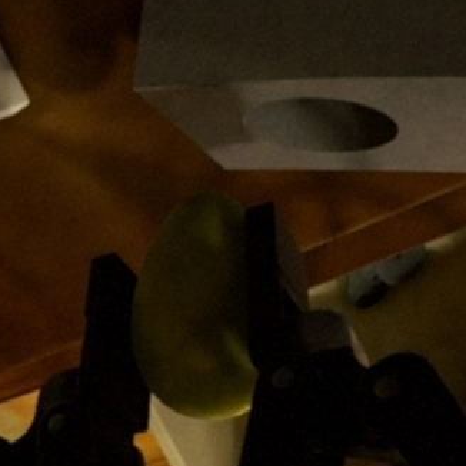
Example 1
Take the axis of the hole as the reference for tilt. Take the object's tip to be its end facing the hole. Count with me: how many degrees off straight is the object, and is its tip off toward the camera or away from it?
2 degrees, away from the camera.
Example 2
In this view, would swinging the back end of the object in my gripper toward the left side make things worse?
No
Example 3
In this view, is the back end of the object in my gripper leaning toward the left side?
No
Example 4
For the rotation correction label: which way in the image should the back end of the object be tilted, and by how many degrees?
Left, 7°
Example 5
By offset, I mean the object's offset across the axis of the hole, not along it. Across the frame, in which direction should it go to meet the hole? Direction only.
right
